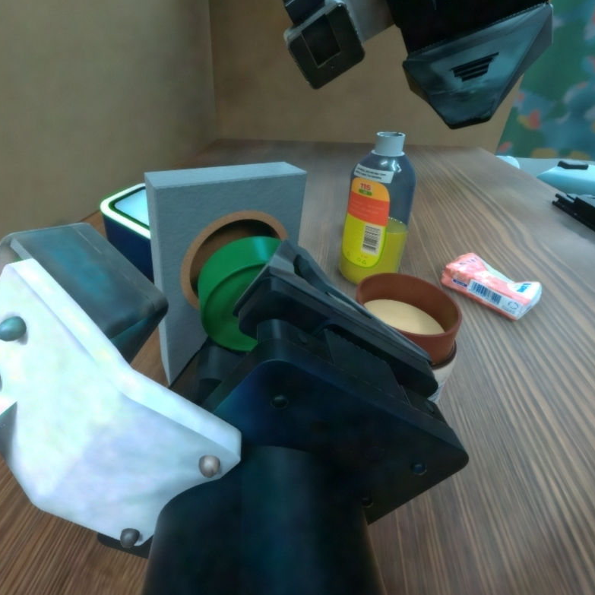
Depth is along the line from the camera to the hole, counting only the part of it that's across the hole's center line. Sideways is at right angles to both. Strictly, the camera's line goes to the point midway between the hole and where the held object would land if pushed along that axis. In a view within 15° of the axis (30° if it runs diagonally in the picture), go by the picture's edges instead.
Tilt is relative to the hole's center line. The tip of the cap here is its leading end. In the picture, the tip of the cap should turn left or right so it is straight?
left
